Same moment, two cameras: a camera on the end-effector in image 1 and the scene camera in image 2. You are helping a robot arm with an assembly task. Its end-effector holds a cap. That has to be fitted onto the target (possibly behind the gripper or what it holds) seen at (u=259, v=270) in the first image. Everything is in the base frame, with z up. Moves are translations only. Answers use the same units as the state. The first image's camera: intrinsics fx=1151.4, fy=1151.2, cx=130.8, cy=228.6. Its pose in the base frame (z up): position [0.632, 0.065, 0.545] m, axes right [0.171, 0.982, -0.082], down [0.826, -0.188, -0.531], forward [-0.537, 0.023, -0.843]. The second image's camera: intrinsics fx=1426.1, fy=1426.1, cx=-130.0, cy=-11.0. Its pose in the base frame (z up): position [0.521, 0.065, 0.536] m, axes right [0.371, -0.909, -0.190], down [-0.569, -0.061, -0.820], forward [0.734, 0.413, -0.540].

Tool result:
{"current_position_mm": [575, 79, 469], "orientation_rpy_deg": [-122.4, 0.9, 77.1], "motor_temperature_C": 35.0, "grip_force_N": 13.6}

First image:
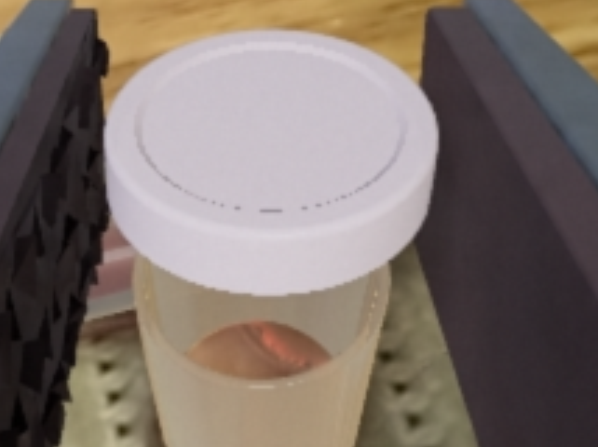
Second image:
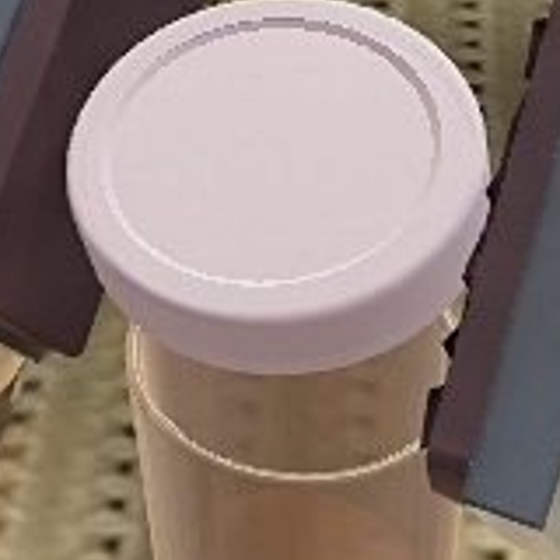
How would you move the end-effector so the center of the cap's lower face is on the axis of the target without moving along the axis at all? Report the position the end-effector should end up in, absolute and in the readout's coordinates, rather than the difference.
[575, 79, 469]
